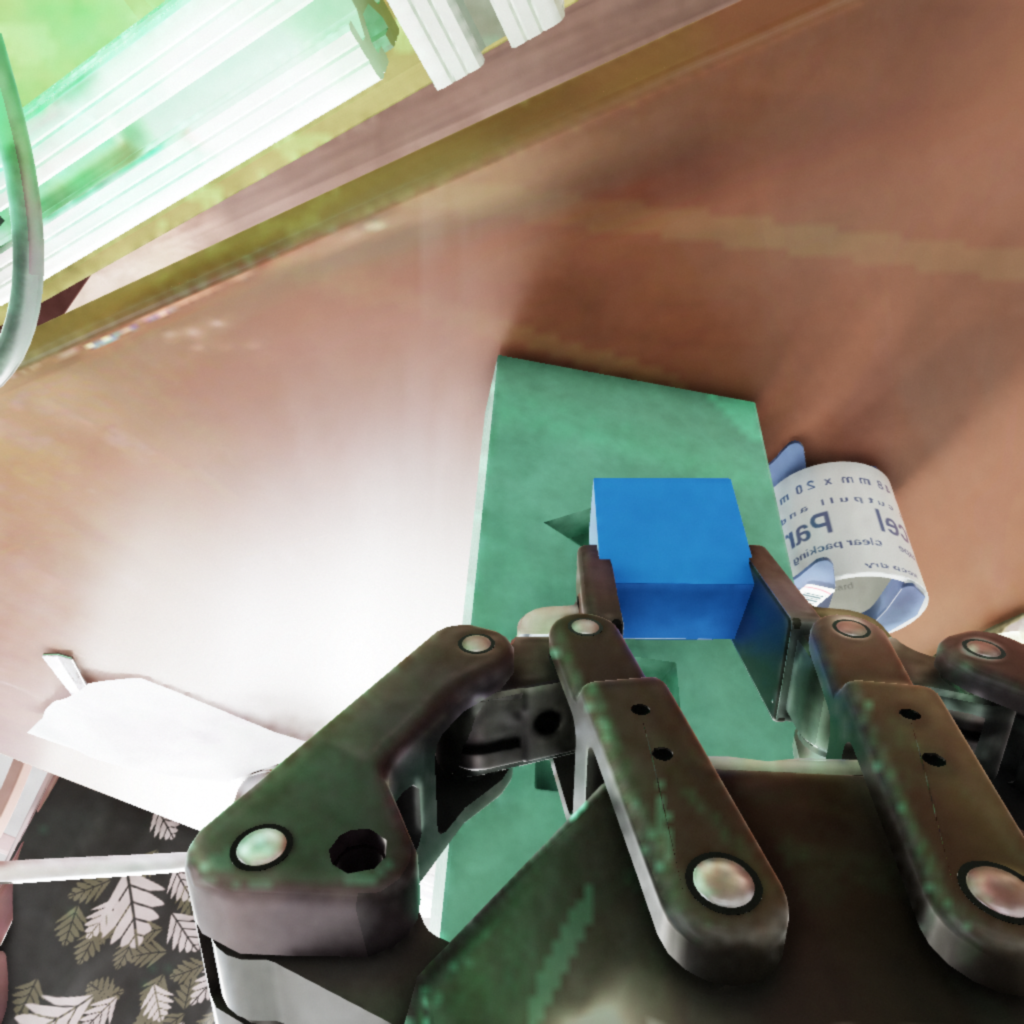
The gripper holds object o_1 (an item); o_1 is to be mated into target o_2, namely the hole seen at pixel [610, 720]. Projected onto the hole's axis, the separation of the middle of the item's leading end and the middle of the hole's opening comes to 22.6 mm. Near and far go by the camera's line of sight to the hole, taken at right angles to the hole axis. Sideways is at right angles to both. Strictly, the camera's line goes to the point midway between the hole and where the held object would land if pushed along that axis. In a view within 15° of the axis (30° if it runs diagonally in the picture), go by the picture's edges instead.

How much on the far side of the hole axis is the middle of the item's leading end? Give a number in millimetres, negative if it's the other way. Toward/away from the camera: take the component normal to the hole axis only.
23
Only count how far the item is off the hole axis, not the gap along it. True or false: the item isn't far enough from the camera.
False
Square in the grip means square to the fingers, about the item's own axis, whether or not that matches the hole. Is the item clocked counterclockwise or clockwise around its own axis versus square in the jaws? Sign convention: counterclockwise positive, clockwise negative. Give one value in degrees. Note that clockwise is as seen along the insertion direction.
0
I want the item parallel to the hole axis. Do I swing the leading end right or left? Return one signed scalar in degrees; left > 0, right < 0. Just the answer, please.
14
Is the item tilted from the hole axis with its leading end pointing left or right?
Right
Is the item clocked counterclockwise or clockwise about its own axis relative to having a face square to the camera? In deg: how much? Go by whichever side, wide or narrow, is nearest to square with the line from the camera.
Counterclockwise, 15°
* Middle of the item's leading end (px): (657, 595)
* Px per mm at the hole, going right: 4.2
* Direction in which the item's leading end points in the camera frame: [0.02, 0.71, 0.71]
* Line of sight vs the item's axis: 40°
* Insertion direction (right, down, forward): [-0.19, 0.60, 0.78]
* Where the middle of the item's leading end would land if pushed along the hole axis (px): (628, 638)
